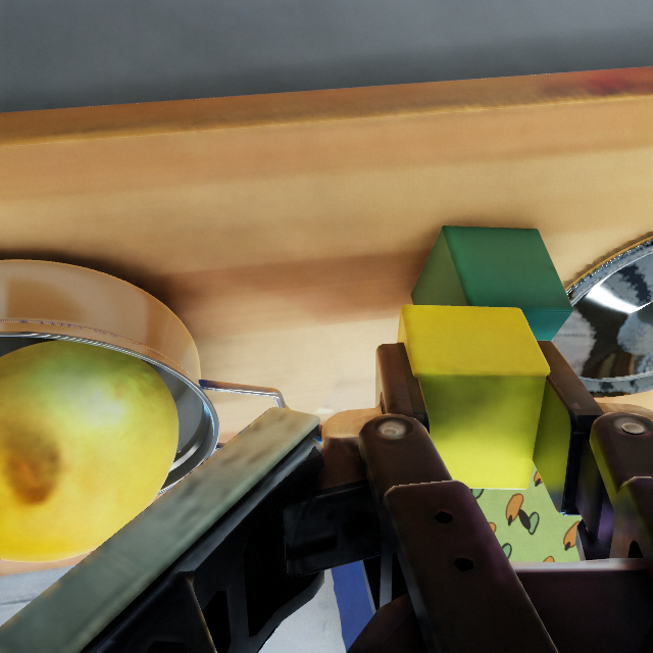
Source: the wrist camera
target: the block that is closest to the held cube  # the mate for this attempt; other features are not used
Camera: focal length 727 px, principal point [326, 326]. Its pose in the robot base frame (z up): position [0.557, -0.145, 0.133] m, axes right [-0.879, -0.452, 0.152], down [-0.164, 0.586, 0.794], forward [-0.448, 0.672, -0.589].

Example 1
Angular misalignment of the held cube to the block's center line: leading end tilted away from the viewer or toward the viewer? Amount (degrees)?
Away, 24 degrees

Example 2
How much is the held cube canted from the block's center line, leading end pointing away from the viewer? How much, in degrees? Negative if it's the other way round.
24

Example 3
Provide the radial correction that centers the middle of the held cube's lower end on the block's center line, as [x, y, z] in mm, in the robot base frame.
[-19.4, 0.8, 0.0]

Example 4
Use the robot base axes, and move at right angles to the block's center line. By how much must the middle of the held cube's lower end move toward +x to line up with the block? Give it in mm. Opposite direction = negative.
-19.4

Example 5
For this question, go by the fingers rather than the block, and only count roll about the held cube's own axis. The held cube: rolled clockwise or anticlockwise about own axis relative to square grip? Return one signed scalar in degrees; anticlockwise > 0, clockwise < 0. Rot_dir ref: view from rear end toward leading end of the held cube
-3

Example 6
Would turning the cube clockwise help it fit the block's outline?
Yes.

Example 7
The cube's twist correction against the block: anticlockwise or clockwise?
The twist correction is clockwise.

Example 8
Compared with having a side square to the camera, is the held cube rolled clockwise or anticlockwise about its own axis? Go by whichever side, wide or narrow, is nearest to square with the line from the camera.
Clockwise

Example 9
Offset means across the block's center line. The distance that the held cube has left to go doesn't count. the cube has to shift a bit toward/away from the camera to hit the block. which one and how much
away, 14.7 mm

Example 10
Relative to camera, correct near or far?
Far

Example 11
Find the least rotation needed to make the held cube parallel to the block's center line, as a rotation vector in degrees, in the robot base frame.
[-17, -17, 0]

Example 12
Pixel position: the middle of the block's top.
[501, 344]

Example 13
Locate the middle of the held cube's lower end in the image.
[452, 360]

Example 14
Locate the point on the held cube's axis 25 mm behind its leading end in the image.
[471, 423]

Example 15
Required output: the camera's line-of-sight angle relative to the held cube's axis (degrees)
35 degrees

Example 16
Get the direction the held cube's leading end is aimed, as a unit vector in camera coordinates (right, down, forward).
[-0.01, -0.51, 0.86]

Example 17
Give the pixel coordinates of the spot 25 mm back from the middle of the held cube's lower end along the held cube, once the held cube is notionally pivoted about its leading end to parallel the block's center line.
[481, 451]

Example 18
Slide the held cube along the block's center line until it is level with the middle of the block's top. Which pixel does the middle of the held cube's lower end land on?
[443, 331]
